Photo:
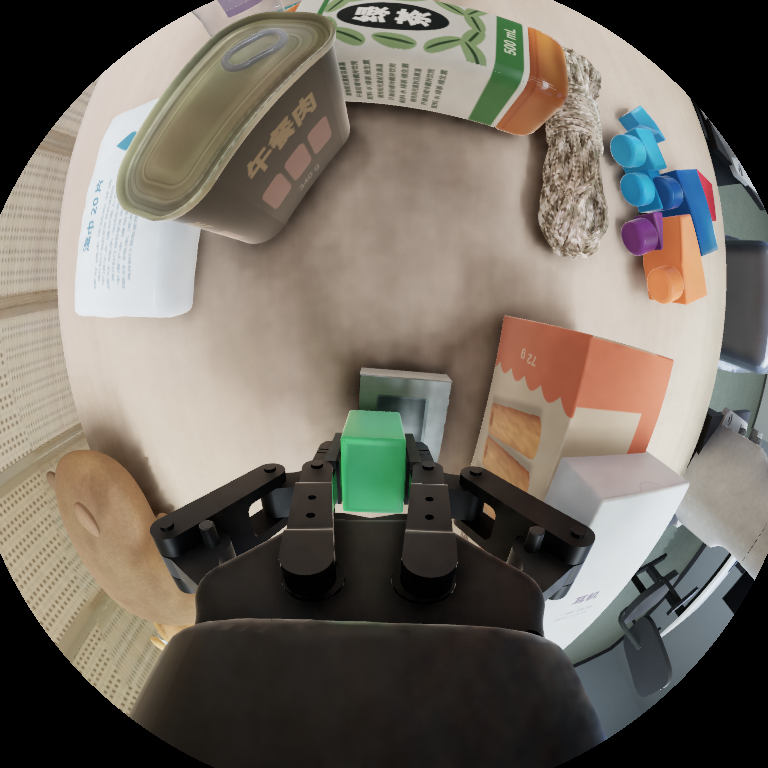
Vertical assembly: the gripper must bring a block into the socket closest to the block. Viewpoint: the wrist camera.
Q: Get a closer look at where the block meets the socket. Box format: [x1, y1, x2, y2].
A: [260, 340, 460, 540]
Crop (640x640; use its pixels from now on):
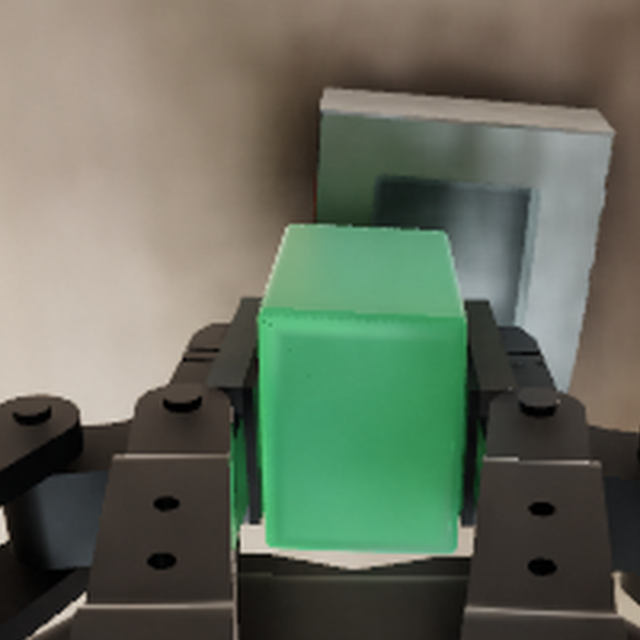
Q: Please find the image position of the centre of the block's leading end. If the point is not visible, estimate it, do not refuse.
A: (366, 329)
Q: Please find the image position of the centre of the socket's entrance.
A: (449, 286)
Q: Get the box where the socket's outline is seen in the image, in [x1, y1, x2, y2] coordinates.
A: [359, 174, 546, 385]
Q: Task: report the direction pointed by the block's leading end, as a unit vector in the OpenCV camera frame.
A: [-0.02, -0.21, 0.98]
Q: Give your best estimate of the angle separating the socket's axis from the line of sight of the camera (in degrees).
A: 26.8°
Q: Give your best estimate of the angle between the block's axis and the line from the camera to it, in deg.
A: 23.7°
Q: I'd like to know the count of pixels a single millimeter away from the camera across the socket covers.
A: 5.0
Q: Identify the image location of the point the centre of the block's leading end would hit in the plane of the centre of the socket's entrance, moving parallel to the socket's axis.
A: (367, 317)
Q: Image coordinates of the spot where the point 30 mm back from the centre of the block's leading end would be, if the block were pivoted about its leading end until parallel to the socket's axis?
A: (362, 427)
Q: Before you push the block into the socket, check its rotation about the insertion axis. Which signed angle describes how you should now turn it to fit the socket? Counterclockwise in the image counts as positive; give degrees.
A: -2.9°
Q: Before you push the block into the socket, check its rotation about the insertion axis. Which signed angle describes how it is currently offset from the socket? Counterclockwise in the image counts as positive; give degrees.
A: +2.9°
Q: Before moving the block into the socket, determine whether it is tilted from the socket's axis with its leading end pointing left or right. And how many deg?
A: Left, 0.8°
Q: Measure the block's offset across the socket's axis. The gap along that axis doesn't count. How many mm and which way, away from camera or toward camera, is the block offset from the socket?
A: 5.5 mm away from the camera.
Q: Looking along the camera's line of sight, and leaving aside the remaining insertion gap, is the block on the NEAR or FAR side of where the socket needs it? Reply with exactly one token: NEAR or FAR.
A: FAR
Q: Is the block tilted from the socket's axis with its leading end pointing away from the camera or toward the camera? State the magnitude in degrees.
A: Away, 5.5°
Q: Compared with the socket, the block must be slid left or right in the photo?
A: Right
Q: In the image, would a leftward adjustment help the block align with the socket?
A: No
